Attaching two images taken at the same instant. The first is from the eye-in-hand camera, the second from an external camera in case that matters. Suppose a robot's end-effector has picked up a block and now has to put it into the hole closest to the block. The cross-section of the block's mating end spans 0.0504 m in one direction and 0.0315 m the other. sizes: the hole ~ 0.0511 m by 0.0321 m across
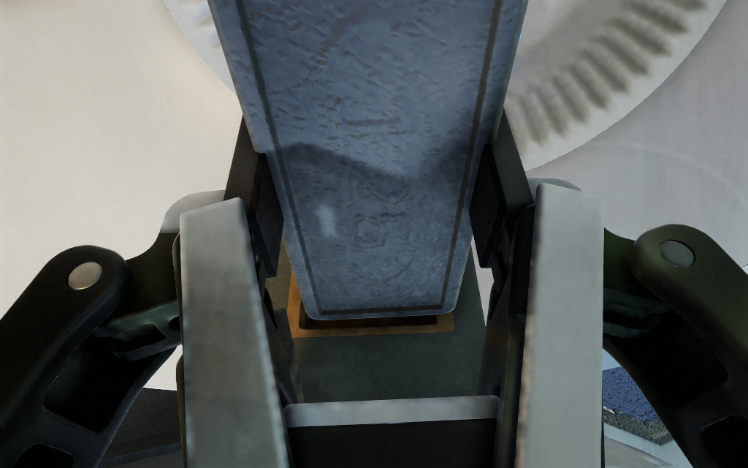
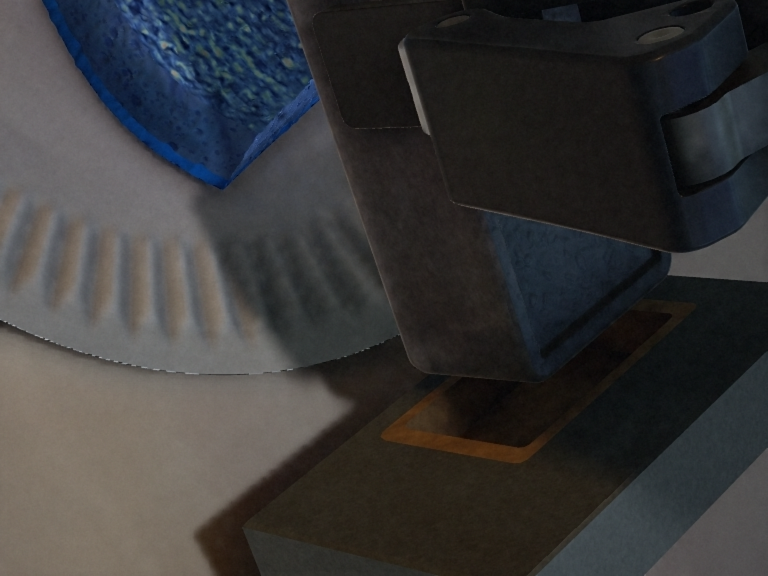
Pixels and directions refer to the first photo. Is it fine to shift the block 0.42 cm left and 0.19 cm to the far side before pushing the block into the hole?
Yes. It's already straight, so go ahead.
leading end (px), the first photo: [379, 280]
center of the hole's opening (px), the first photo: [368, 287]
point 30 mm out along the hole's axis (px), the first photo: [363, 242]
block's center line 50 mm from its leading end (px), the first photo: [375, 184]
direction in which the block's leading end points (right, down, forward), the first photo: [0.03, 0.61, 0.79]
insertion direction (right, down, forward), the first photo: [0.05, 0.59, 0.81]
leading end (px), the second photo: [548, 325]
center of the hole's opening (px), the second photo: [540, 370]
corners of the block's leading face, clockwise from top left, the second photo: [418, 378], [554, 270], [675, 274], [540, 390]
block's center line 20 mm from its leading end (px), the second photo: [520, 235]
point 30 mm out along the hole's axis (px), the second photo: [498, 236]
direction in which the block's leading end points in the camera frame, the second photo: [0.30, 0.89, 0.35]
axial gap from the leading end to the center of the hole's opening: 0.79 cm
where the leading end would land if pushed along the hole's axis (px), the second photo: [558, 360]
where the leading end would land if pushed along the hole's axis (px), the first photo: [380, 290]
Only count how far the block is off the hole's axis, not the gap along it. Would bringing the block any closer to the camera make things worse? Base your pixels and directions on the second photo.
No
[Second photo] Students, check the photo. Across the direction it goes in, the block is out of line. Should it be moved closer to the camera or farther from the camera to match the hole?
Closer
